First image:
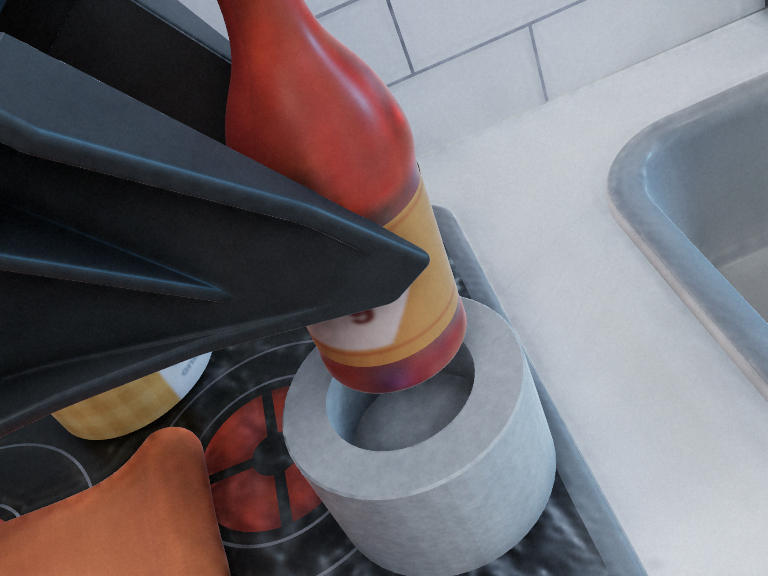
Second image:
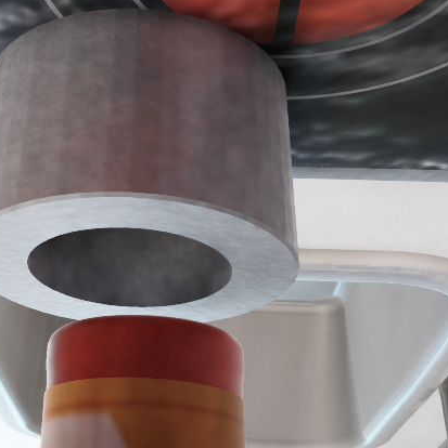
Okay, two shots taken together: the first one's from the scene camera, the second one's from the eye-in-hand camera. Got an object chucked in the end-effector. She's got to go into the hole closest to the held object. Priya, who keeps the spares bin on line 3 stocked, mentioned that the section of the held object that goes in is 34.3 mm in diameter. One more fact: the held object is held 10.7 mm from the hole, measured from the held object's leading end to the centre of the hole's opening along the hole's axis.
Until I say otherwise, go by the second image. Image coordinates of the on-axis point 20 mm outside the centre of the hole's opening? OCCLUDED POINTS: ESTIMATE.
(124, 385)
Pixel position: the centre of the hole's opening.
(129, 270)
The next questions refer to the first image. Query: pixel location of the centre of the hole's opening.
(398, 384)
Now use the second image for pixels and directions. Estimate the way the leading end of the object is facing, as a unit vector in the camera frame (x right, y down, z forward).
[0.05, -0.83, 0.56]
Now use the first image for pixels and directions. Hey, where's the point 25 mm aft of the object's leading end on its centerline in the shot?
(364, 260)
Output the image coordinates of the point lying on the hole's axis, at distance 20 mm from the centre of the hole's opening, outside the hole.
(370, 328)
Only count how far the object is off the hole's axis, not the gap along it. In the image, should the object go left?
Yes
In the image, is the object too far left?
No
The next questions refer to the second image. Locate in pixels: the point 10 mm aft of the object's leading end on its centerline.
(144, 397)
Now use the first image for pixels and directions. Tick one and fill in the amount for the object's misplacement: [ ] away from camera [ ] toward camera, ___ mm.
Away from camera, 3 mm
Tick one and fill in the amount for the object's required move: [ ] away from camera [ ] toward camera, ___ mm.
Toward camera, 3 mm
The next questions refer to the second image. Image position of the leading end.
(145, 338)
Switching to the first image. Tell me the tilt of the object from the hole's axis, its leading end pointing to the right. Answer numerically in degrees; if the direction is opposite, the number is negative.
-3
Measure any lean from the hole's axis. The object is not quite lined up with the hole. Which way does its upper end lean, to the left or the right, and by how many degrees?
To the right, 3°
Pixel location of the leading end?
(396, 339)
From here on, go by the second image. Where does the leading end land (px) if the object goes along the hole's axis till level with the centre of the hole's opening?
(147, 279)
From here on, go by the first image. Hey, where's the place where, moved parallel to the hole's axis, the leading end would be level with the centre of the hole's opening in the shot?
(410, 368)
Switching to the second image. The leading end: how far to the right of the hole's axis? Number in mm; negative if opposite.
3
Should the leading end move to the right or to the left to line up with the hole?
Left
